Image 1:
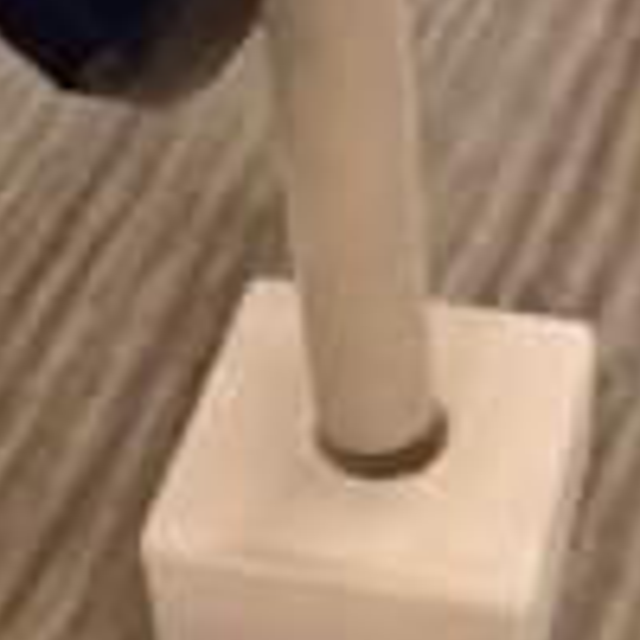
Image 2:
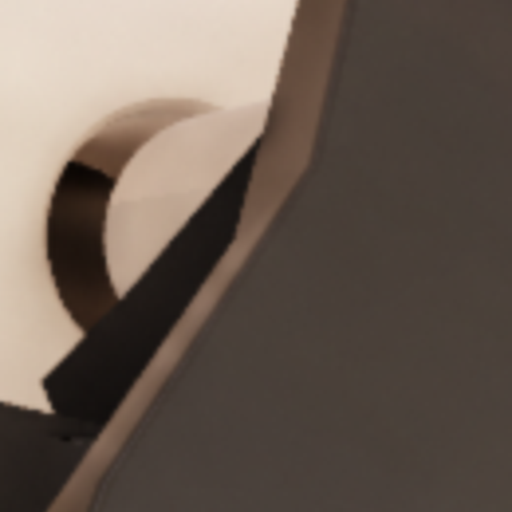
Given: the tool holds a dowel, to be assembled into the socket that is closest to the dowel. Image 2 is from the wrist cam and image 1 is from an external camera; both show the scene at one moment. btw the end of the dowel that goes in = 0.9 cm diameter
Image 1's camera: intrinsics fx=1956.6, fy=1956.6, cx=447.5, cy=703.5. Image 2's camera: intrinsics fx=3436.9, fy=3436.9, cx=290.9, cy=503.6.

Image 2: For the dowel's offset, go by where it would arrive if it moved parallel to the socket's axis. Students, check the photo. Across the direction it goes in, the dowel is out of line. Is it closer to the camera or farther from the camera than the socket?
Farther
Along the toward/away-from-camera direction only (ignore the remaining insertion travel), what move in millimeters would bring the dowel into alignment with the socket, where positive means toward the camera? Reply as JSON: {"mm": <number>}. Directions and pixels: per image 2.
{"mm": 0.7}
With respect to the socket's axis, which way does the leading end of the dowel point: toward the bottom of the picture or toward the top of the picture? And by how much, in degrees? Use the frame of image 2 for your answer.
up, 2 degrees
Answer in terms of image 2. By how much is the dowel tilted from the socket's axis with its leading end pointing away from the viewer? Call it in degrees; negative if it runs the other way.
+3
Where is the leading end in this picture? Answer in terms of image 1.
(375, 413)
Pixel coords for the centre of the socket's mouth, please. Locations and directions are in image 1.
(382, 427)
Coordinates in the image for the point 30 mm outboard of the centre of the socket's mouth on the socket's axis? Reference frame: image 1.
(371, 81)
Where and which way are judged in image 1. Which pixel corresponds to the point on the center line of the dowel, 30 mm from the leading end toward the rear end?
(344, 43)
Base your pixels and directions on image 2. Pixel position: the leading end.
(224, 240)
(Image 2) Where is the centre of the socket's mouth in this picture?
(182, 239)
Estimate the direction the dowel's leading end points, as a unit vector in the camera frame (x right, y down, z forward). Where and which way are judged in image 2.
[-0.33, -0.02, 0.94]
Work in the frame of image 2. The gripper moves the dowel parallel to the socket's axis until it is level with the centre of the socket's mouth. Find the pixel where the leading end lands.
(203, 247)
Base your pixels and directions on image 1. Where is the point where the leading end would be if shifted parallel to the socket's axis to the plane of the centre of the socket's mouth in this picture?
(376, 433)
